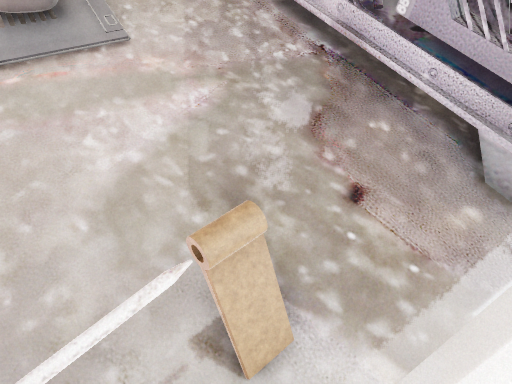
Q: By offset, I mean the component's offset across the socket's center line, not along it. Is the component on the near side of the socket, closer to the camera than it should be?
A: Yes
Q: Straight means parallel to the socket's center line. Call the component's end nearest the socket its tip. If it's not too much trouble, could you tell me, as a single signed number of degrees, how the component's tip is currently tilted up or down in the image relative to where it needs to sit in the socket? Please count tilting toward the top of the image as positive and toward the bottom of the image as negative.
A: +4°
